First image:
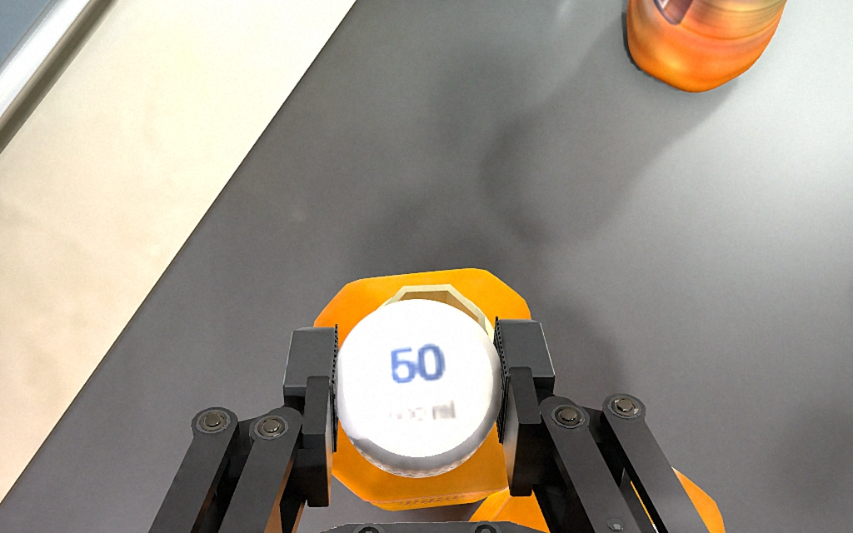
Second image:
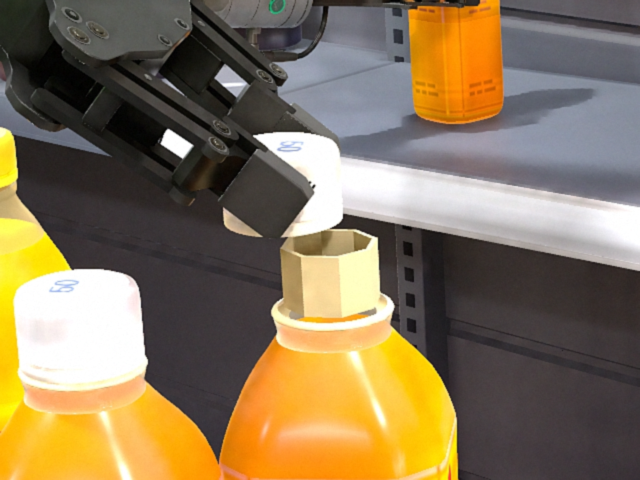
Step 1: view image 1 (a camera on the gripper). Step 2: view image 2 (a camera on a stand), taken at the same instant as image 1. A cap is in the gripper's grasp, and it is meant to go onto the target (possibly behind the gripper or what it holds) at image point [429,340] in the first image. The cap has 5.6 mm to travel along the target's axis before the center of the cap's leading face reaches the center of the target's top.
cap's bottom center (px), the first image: [417, 397]
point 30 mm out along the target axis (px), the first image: [430, 307]
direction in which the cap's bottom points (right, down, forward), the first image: [-0.02, 0.29, 0.96]
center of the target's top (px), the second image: [329, 243]
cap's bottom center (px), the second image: [283, 219]
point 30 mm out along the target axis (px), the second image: [323, 135]
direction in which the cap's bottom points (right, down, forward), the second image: [0.05, 0.95, 0.31]
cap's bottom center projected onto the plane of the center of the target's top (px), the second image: [284, 239]
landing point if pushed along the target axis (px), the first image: [417, 400]
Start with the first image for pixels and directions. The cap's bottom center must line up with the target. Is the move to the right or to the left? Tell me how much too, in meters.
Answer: 0.0025 m right
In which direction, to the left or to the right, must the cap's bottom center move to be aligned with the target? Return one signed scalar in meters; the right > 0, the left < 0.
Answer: 0.0025
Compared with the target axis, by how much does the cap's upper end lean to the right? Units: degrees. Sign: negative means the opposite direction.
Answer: 1
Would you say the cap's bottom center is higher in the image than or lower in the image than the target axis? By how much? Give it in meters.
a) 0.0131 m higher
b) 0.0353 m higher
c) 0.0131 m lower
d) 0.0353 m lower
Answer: c
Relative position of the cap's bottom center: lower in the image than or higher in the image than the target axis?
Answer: lower
